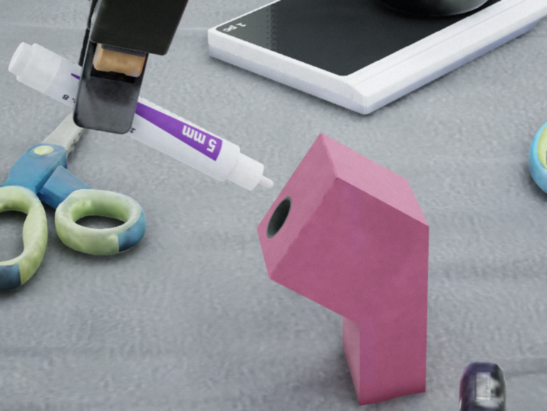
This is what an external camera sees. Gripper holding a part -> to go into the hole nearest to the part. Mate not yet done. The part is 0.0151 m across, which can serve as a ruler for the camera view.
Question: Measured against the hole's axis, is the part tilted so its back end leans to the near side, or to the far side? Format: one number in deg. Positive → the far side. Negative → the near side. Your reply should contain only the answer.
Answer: -1
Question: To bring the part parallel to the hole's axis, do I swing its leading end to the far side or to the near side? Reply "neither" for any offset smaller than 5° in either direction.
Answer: neither
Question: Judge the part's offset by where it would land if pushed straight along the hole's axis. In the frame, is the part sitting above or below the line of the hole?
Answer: Above
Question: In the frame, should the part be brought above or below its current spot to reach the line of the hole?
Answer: Below
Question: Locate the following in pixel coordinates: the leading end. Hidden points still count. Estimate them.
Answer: (273, 185)
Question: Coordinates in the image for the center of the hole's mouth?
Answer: (279, 217)
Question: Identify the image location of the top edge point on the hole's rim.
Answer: (288, 199)
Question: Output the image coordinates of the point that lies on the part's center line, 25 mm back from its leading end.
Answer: (217, 158)
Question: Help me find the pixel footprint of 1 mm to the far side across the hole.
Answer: 0.8
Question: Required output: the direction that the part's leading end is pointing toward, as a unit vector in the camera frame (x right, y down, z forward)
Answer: [0.84, 0.42, 0.33]
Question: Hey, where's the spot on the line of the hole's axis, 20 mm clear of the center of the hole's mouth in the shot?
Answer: (235, 194)
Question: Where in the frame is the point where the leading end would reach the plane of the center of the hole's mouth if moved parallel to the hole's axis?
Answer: (290, 194)
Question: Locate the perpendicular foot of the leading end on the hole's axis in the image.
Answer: (261, 208)
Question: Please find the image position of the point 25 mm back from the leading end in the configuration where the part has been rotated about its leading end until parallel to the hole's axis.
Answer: (218, 156)
